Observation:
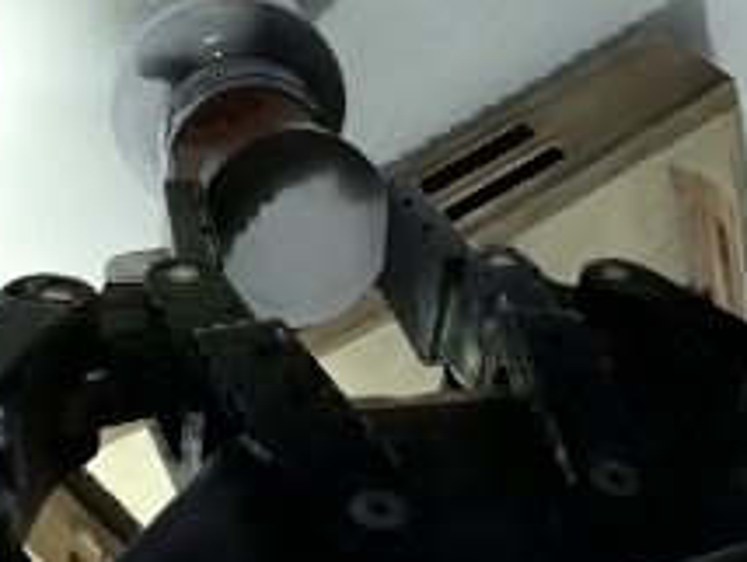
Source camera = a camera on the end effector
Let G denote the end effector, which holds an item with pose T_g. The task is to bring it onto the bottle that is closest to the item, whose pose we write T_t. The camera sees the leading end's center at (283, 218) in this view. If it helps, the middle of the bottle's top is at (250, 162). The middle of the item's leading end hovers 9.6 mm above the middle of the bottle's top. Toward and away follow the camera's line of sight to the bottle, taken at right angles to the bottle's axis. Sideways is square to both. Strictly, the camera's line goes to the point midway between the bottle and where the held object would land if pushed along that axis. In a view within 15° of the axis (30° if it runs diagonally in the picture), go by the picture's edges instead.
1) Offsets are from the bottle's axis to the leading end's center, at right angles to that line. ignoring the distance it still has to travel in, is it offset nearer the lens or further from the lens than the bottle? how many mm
further from the lens, 9.7 mm
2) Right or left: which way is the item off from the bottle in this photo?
It's off to the right.
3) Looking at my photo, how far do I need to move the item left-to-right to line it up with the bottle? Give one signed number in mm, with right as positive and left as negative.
-2.3 mm
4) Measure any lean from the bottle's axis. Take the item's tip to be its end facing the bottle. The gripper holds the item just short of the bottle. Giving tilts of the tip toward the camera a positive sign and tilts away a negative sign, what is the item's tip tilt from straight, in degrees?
-16°
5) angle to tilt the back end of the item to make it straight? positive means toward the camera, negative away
-16°
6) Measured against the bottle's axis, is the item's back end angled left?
No
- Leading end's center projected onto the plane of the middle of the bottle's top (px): (274, 196)
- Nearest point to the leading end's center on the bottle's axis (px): (258, 184)
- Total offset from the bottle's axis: 9.9 mm
